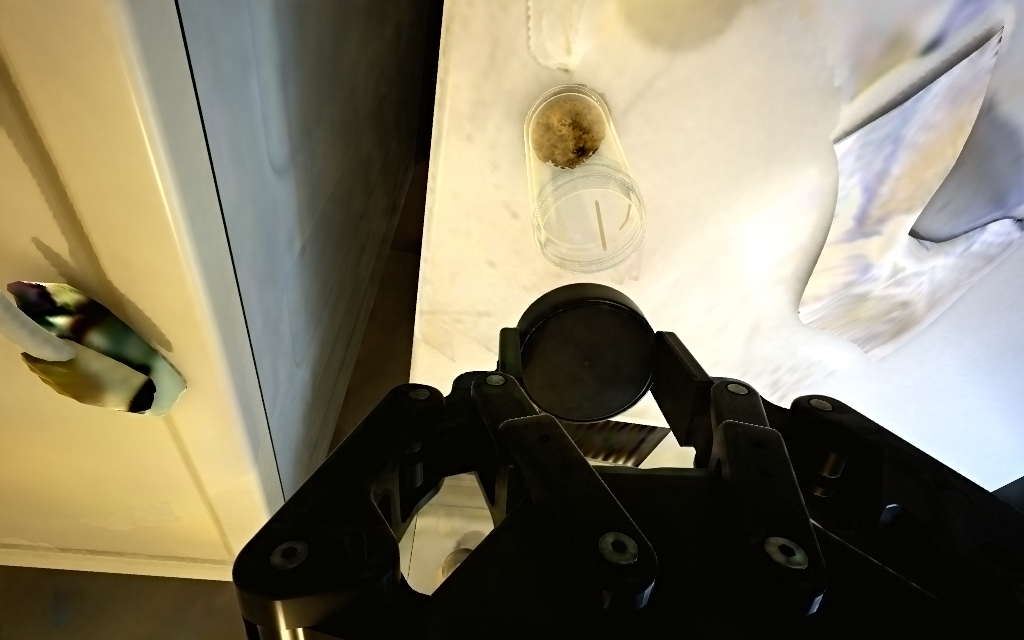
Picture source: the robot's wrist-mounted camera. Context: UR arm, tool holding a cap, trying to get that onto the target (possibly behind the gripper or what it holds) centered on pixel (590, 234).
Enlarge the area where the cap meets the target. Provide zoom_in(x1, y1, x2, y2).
zoom_in(380, 70, 720, 410)
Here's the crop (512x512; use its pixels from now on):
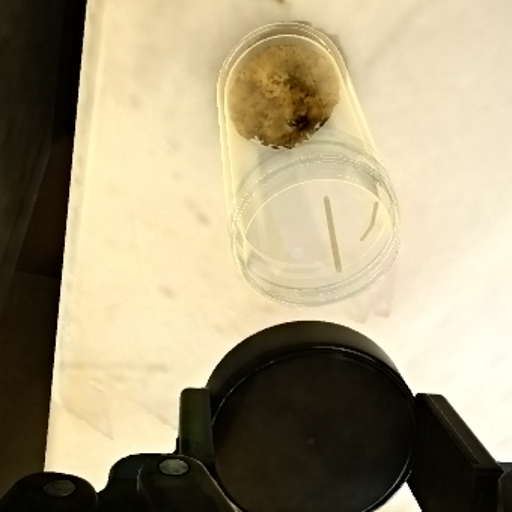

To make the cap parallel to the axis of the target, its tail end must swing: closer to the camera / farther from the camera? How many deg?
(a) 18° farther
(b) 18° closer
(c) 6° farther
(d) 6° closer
a

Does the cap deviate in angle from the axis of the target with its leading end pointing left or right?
Left

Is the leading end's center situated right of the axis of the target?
No

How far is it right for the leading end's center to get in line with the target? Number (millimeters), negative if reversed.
10.8

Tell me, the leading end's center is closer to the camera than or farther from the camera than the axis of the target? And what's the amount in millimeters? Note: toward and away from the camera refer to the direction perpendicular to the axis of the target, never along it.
Farther, 16.5 mm

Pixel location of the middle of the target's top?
(317, 247)

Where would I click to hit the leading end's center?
(302, 415)

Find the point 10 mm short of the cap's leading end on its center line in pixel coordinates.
(308, 436)

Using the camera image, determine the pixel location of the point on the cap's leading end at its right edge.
(405, 394)

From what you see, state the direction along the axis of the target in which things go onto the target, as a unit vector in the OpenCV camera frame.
[0.00, -0.70, 0.71]

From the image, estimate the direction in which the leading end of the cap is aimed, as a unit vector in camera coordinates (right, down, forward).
[-0.01, -0.43, 0.90]

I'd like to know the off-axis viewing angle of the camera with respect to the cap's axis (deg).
30°

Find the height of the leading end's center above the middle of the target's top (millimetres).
43.9 mm

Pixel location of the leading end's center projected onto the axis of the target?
(340, 359)

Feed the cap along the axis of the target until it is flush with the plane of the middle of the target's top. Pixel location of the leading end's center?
(286, 302)

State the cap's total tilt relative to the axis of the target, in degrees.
19°
